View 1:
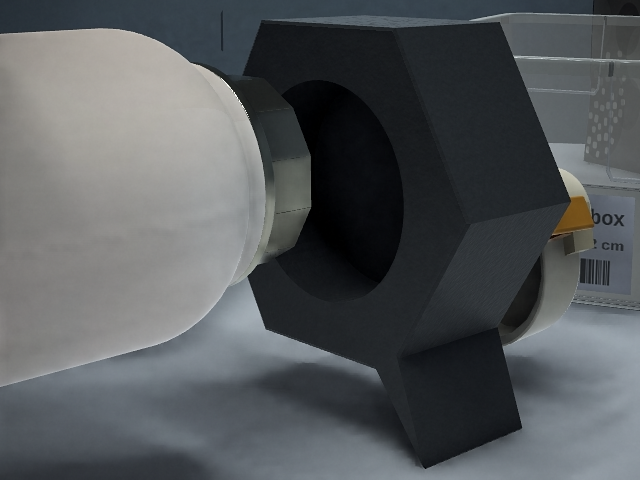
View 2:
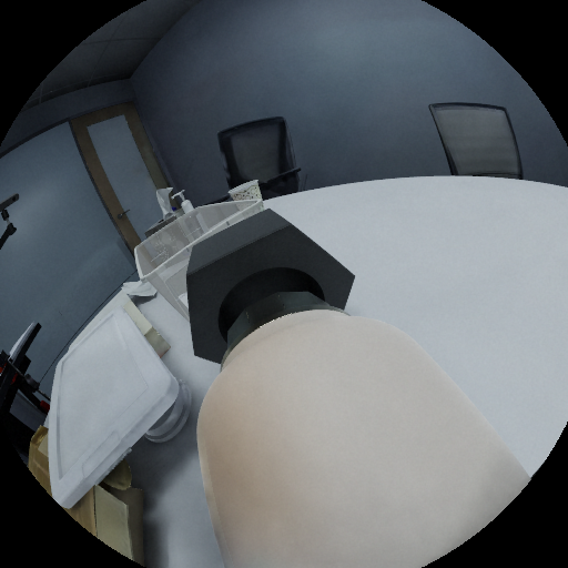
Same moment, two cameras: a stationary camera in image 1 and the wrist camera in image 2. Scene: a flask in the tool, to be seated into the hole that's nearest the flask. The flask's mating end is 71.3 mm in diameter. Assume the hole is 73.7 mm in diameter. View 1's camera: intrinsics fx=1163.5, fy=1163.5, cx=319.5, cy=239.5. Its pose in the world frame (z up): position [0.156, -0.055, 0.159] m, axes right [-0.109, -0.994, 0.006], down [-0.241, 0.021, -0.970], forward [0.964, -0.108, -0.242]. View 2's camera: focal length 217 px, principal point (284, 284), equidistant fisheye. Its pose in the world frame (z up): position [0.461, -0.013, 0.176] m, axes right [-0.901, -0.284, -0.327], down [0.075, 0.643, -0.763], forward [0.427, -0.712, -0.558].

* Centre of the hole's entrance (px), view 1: (323, 192)
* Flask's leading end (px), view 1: (249, 168)
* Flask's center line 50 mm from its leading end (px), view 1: (110, 191)
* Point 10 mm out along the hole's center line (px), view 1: (300, 196)
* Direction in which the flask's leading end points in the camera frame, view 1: [0.74, -0.17, 0.65]
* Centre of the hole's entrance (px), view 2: (274, 318)
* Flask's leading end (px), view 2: (283, 339)
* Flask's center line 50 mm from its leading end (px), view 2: (322, 424)
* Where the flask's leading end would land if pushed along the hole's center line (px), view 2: (268, 305)
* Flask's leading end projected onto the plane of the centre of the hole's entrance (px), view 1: (324, 157)
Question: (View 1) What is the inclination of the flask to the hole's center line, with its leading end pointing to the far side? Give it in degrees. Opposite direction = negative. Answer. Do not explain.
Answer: 0
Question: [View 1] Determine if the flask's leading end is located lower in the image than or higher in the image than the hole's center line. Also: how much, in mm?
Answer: Higher, 11.3 mm
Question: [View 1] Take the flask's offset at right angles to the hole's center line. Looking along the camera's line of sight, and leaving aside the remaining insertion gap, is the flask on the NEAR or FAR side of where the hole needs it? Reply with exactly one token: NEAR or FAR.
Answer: NEAR
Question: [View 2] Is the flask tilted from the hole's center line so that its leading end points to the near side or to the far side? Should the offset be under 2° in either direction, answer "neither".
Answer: neither
